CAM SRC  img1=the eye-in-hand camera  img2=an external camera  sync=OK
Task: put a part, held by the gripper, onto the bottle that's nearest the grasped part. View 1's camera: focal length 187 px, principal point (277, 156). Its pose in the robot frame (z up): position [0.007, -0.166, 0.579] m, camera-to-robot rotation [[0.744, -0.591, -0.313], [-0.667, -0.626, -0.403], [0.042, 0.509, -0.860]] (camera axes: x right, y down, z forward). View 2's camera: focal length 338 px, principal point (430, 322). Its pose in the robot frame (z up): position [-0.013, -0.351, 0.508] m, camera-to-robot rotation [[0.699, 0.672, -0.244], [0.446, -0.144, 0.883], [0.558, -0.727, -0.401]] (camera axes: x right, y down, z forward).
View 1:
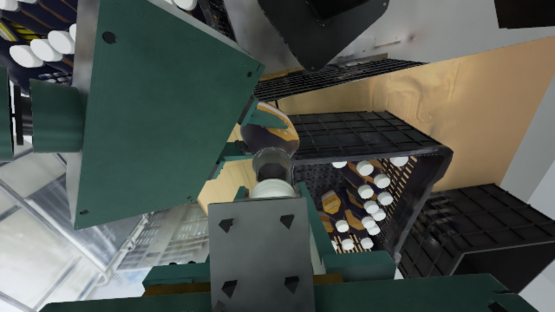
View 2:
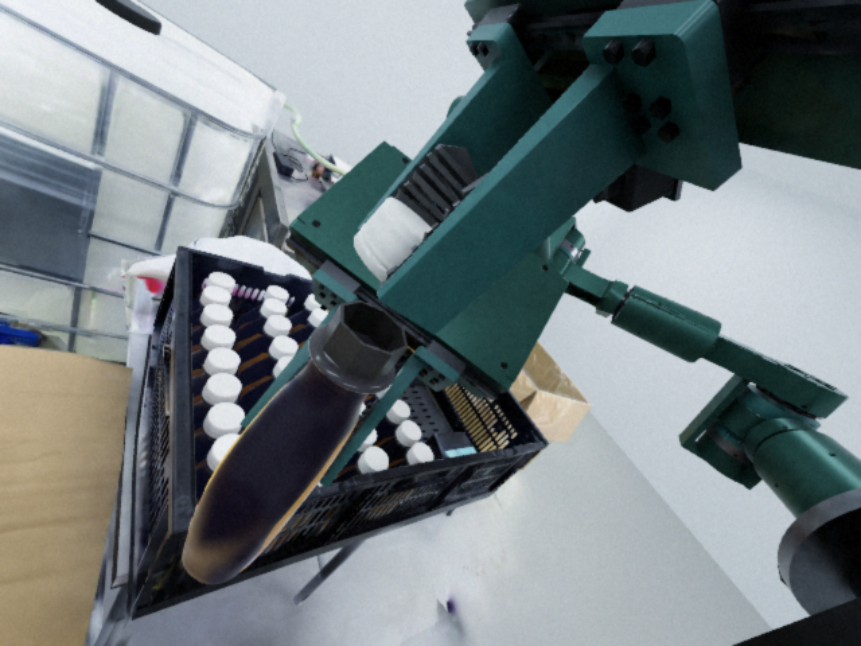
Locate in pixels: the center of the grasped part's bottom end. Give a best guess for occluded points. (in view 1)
(273, 198)

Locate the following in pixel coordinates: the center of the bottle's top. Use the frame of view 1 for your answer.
(272, 175)

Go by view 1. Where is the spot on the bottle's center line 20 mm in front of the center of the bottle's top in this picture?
(272, 190)

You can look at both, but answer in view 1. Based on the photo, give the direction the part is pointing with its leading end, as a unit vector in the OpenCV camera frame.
[-0.03, -0.36, 0.93]

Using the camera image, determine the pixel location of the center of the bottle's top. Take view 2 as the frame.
(375, 325)

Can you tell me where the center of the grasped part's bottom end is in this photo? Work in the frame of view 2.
(394, 272)

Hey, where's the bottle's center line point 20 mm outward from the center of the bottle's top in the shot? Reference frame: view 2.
(401, 287)

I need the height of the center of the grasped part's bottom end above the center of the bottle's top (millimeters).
24

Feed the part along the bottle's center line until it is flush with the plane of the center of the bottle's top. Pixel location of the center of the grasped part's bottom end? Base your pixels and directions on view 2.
(362, 321)

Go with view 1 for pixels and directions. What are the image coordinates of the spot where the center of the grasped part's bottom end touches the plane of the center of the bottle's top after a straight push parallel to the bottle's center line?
(272, 180)

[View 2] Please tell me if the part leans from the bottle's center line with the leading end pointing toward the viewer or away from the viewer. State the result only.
Toward

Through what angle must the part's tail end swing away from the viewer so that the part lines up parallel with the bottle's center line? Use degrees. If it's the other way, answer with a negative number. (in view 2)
-4

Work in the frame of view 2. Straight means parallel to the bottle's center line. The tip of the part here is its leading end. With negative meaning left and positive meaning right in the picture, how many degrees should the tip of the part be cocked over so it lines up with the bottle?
9°

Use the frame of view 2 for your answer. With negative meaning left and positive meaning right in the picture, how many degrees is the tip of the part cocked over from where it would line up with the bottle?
-9°

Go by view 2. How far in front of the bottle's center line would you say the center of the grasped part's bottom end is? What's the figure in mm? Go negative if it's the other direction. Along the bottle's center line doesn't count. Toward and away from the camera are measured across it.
2
